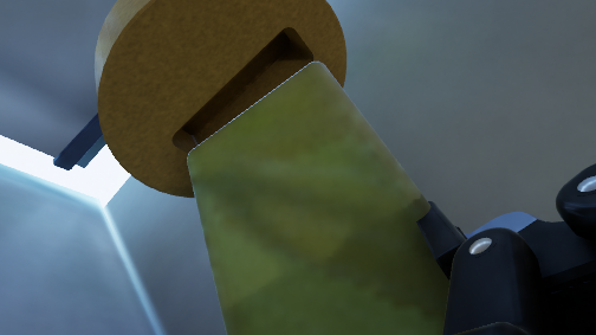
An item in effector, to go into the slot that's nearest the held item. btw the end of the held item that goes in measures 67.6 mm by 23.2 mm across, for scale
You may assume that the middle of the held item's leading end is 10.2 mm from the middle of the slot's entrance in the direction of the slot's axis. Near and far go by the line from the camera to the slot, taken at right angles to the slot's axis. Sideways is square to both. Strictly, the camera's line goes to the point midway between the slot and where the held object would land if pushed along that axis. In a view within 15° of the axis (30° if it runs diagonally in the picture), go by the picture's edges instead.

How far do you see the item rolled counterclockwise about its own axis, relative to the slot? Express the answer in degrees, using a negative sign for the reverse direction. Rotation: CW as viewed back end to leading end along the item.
0
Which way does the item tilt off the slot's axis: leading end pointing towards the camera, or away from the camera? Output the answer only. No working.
Towards
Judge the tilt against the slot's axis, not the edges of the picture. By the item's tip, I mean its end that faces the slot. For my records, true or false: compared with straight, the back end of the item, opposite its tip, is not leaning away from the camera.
False
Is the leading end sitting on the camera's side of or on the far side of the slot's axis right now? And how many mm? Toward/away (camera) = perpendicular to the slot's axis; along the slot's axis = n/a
Far side, 4.7 mm
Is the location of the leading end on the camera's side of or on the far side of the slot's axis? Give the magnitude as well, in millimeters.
Far side, 4.7 mm
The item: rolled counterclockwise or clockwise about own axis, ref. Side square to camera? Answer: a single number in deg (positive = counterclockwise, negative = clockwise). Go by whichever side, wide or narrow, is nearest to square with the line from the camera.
+17
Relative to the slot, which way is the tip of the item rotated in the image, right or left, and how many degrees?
Right, 11 degrees
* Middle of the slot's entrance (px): [248, 96]
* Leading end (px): [262, 115]
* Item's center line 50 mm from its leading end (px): [314, 223]
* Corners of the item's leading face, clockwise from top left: [184, 152], [314, 56], [333, 82], [216, 167]
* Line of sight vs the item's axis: 51°
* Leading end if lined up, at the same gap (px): [258, 107]
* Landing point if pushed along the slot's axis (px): [253, 104]
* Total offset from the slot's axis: 4.8 mm
